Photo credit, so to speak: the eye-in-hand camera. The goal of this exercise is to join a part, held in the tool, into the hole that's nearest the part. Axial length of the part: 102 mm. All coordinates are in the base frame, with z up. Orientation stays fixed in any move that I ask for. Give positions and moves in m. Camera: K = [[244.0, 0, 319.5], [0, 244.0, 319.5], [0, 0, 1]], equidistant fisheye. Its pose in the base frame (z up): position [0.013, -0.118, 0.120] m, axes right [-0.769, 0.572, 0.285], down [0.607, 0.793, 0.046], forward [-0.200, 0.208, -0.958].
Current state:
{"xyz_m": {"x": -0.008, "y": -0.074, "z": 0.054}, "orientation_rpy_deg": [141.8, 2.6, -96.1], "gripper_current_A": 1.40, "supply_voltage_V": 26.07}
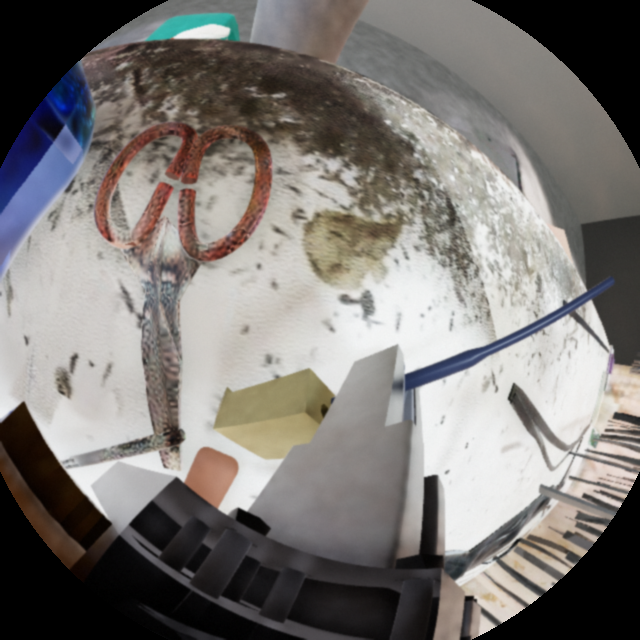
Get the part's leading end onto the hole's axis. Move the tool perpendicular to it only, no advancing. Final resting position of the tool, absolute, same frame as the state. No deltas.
{"x": -0.008, "y": -0.071, "z": 0.053}
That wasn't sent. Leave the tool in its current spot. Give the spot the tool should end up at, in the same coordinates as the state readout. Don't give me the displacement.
{"x": -0.008, "y": -0.074, "z": 0.054}
